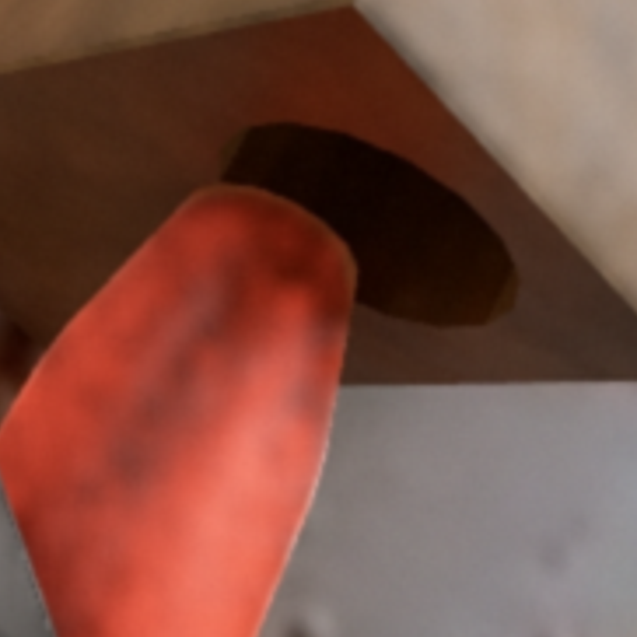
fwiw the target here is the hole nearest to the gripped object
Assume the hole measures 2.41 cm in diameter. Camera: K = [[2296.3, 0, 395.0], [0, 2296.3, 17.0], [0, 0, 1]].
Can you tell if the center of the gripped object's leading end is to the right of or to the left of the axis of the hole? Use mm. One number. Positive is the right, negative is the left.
-5.7
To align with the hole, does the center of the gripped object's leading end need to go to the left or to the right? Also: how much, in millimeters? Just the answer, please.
right, 5.7 mm
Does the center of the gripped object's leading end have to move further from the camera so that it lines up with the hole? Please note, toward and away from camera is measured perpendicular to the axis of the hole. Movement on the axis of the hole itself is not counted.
no
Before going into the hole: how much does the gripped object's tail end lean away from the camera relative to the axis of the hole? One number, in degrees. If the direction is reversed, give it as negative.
-4
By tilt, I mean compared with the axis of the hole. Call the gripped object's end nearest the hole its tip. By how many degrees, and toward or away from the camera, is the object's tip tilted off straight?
4 degrees, away from the camera.
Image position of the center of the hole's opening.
(366, 228)
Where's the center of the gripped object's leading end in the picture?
(269, 245)
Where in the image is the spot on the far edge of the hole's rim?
(330, 290)
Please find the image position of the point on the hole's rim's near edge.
(407, 159)
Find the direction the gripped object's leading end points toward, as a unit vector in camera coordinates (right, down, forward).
[0.36, -0.72, 0.59]
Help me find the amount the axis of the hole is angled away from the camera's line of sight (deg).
63°
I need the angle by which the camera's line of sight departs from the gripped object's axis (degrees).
60°
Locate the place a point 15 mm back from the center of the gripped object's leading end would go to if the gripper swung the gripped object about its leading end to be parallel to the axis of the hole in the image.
(174, 416)
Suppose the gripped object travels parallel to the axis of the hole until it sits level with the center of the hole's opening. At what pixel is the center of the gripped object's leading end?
(293, 201)
